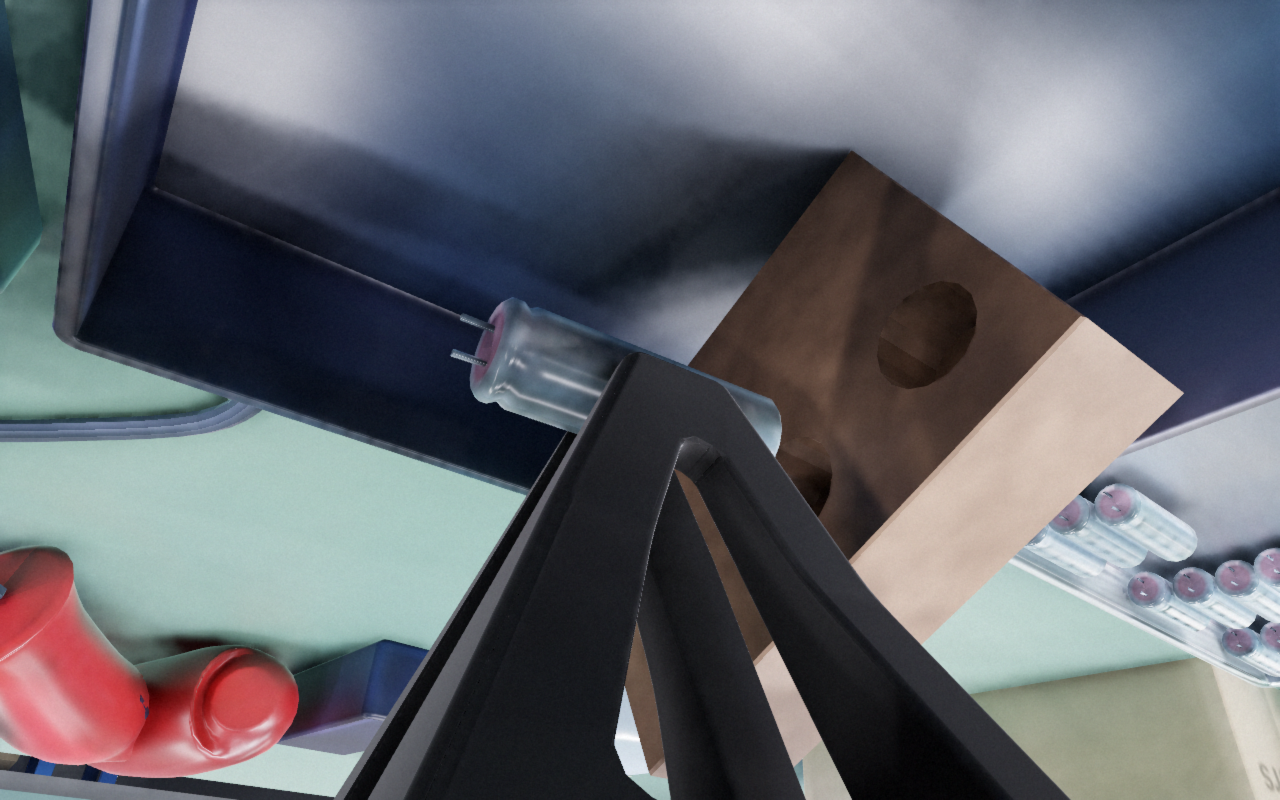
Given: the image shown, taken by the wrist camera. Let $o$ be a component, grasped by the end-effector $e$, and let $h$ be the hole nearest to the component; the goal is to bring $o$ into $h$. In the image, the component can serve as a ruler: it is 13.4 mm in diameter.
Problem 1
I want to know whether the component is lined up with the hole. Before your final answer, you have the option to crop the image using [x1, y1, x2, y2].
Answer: [430, 160, 1070, 800]
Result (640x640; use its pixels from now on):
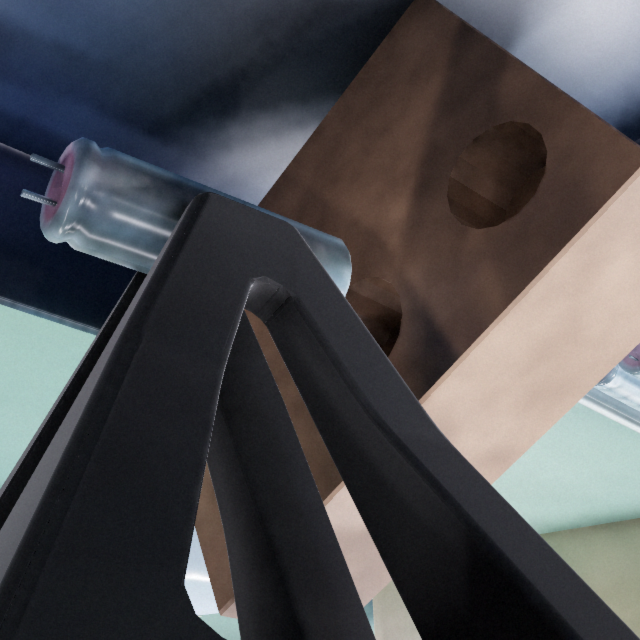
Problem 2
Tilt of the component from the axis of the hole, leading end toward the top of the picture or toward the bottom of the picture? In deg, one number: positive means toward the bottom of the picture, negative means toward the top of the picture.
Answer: -4
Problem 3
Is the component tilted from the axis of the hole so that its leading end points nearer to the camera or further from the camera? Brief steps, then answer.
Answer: Leading end at (325, 283)
30 mm back along its center line: (135, 214)
If it were straight, that would be at (150, 201)
The difference has a component of 10.4 px further from the camera
At about 3.3 px/mm, that's 10.4 / 3.3 = 3.2 mm
Its back end leans asin(3.2 / 30) = 6° that way, so its leading end points nearer to the camera
=> nearer
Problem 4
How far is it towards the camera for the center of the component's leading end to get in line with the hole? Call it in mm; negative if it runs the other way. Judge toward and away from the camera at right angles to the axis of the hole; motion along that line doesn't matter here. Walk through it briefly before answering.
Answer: Leading end at (325, 283), hole at (360, 327)
Gap along the axis ≈ 16.6 mm
Pushed straight in, it lands at (404, 320)
Its miss has a component of 36.6 px nearer to the camera
Scale that way ≈ 4.43 px/mm
Offset = 36.6 / 4.43 = 8.3 mm
=> -8.3
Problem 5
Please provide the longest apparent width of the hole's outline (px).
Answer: 107 px
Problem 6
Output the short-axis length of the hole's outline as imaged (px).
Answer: 72 px
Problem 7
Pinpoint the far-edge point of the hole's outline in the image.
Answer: (329, 312)
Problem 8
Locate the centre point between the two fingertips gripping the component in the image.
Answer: (214, 248)
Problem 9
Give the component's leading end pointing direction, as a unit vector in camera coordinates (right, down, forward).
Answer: [0.86, 0.32, 0.40]
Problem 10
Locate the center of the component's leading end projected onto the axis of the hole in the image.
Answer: (283, 293)
